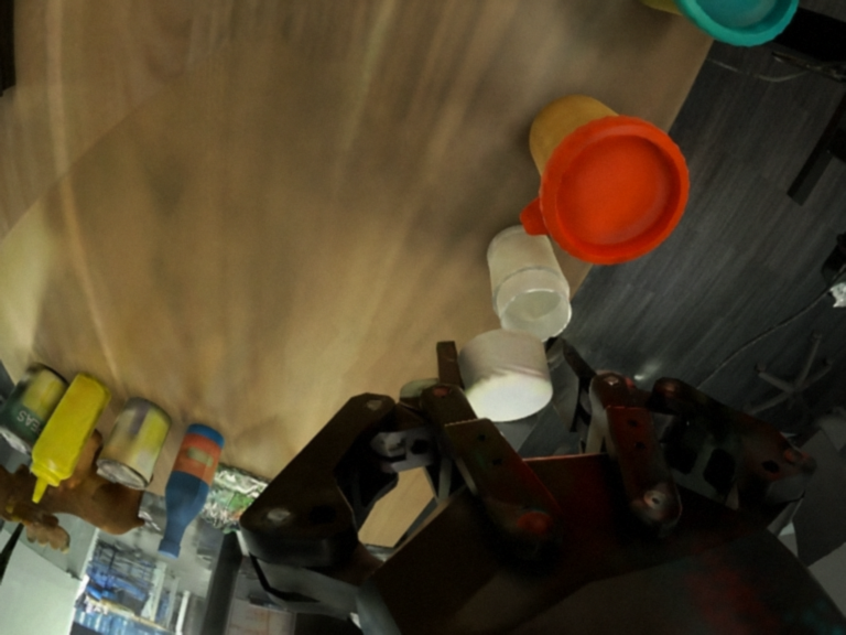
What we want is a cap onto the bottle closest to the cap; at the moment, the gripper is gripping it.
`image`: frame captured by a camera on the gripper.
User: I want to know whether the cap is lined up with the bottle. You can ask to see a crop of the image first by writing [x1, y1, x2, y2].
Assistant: [380, 210, 670, 500]
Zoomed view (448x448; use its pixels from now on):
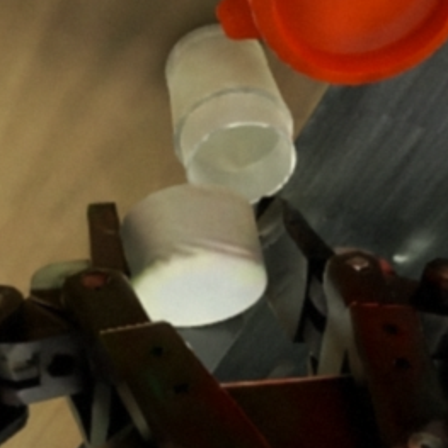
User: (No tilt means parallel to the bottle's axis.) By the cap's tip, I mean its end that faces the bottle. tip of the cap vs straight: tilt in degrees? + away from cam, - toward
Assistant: -7.8°
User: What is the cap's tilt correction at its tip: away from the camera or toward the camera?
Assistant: The tip needs 7.8° away from the camera.
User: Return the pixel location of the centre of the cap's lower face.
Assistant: (187, 225)
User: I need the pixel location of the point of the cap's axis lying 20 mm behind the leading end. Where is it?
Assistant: (199, 296)
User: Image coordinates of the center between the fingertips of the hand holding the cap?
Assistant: (182, 231)
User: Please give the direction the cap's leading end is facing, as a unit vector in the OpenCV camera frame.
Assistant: [-0.03, -0.76, 0.65]
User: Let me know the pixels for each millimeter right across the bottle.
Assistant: 3.8
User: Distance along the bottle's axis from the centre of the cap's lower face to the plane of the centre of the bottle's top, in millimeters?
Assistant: 18 mm
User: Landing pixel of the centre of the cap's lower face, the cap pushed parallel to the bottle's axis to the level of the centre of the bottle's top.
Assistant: (180, 176)
